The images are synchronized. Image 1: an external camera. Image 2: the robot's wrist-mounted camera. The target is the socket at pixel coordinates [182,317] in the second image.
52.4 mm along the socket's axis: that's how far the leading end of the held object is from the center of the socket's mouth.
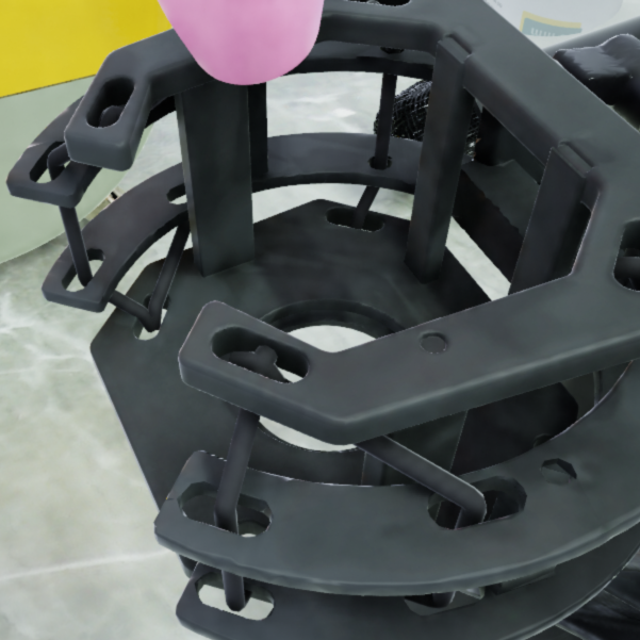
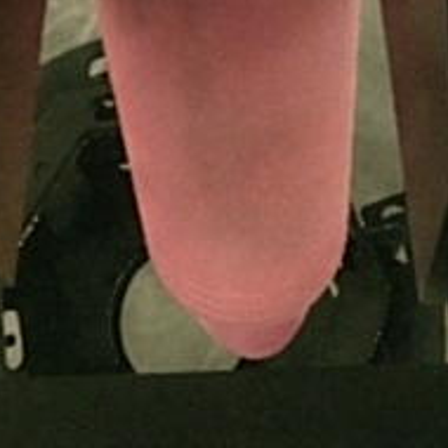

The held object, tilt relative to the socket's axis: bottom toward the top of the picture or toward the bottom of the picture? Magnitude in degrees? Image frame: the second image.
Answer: 13 degrees down
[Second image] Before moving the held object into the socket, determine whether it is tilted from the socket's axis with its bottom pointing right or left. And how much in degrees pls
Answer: 1 degree right
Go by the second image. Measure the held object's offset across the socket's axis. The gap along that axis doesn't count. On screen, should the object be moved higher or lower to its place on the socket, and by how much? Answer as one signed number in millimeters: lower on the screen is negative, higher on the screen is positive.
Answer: +4.7 mm
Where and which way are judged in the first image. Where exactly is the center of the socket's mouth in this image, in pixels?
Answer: (329, 369)
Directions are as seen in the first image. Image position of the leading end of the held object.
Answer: (255, 40)
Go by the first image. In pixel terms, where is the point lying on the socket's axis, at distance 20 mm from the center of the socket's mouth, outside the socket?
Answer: (331, 286)
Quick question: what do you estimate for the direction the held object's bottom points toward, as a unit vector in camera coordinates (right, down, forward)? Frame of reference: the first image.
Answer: [0.23, 0.41, 0.88]
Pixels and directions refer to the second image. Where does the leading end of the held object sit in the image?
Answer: (253, 308)
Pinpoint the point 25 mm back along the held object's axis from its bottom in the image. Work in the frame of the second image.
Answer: (249, 249)
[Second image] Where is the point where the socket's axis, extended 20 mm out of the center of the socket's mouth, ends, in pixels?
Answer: (177, 303)
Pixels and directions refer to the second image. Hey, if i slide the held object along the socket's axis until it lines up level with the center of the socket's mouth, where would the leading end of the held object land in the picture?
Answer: (256, 343)
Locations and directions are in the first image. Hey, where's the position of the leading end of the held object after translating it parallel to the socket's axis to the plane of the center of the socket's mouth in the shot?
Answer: (270, 313)
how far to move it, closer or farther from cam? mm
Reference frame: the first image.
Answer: closer, 13.0 mm
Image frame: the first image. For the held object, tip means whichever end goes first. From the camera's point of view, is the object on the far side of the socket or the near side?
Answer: The far side
